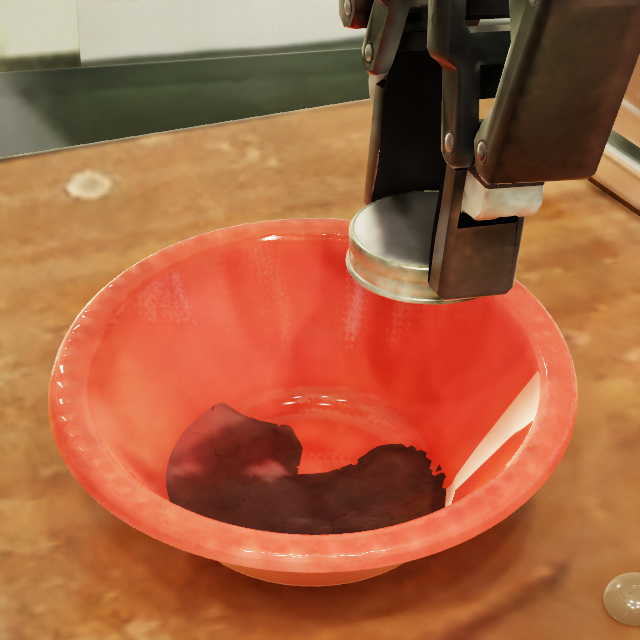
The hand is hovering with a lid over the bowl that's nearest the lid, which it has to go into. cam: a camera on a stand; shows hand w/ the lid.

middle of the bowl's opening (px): [311, 369]
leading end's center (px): [430, 262]
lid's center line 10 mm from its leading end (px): [431, 229]
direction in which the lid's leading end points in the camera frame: [0.01, 0.85, 0.52]
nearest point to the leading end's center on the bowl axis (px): [313, 255]
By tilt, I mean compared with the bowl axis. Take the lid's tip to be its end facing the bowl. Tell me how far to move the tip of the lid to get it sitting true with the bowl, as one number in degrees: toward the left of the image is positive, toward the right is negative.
2°
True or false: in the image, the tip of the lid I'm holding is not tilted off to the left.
True
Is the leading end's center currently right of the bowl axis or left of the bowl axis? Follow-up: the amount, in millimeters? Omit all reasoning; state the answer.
right, 31 mm
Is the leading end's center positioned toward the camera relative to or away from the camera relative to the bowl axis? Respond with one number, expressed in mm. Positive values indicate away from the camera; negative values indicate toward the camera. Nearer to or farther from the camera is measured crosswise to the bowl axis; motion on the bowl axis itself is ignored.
-1
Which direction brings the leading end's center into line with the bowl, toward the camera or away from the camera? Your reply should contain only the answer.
away
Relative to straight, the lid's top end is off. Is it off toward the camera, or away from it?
away
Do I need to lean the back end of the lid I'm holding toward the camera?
Yes.
